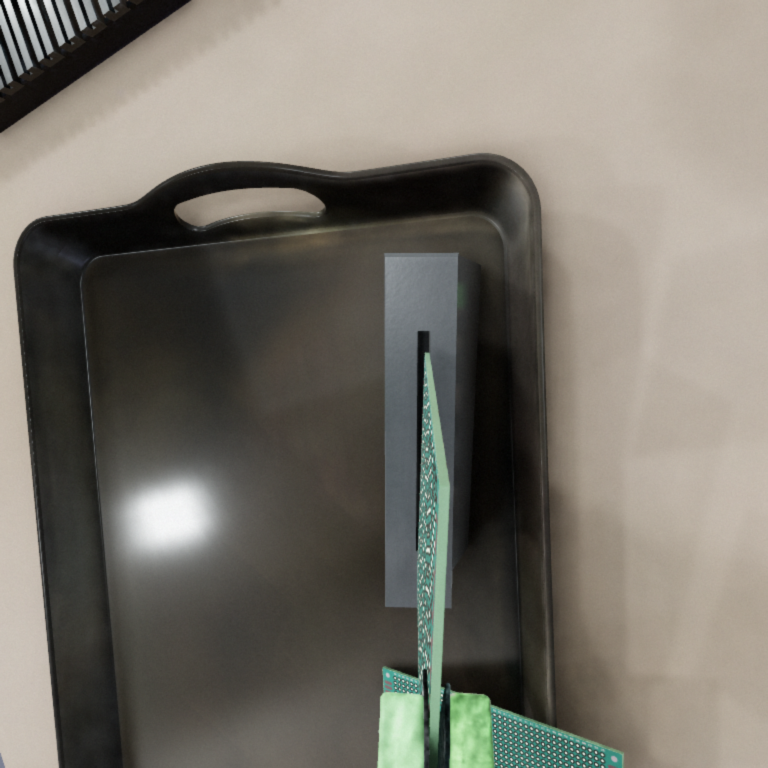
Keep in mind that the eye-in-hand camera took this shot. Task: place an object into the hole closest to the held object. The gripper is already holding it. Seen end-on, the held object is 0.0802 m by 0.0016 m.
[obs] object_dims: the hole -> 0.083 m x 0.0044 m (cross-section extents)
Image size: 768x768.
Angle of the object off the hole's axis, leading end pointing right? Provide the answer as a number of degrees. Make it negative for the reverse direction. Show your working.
Leading end at x=423, y=466
50 mm back along its center line: x=426, y=529
If it were straight, that would be at x=425, y=526
The difference has a component of 0.6 px right
At about 3.71 px/mm, that's 0.6 / 3.71 = 0.2 mm
Its tail end leans asin(0.2 / 50) = 0° that way
Answer: 0
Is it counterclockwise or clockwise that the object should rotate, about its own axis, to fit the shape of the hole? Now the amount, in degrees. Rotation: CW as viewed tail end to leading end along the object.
counterclockwise, 1 degree
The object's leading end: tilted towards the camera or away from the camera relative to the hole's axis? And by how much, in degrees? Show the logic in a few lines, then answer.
Leading end at x=423, y=466
50 mm back along its center line: x=426, y=529
If it were straight, that would be at x=425, y=526
The difference has a component of 3.3 px away from the camera
At about 3.47 px/mm, that's 3.3 / 3.47 = 1.0 mm
Its tail end leans asin(1.0 / 50) = 1° that way, so its leading end points towards the camera
Answer: towards, 1 degree
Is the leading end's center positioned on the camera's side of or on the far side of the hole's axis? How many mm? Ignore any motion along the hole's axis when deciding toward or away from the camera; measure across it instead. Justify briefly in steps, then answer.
Leading end at x=423, y=466, hole at x=422, y=445
Gap along the axis ≈ 11.7 mm
Pushed straight in, it lands at x=422, y=456
Its miss has a component of 11.3 px away from the camera
Scale that way ≈ 2.64 px/mm
Offset = 11.3 / 2.64 = 4.3 mm
Answer: far side, 4.3 mm
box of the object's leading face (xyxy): [417, 352, 429, 572]
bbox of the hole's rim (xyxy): [415, 331, 430, 551]
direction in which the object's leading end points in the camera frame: [0.04, -0.22, 0.98]
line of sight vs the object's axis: 20 degrees
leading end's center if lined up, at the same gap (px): x=423, y=454
